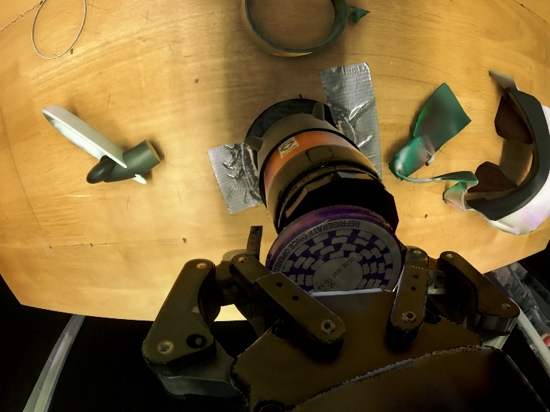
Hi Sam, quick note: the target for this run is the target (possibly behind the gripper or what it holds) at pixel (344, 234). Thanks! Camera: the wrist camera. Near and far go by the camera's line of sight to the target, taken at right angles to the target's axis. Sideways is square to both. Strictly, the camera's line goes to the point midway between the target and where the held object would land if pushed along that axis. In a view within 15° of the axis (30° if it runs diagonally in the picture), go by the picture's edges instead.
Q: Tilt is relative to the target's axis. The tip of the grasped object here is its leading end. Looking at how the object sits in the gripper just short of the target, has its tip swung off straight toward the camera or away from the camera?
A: Its tip has swung 6° away from the camera.
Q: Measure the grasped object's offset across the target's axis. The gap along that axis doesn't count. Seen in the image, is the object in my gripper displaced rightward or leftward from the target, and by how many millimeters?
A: Leftward, 11 mm
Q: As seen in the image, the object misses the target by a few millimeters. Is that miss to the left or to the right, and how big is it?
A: To the left, 11 mm
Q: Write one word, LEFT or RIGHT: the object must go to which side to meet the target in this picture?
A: RIGHT
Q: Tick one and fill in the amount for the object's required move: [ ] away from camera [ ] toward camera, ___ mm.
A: Toward camera, 10 mm
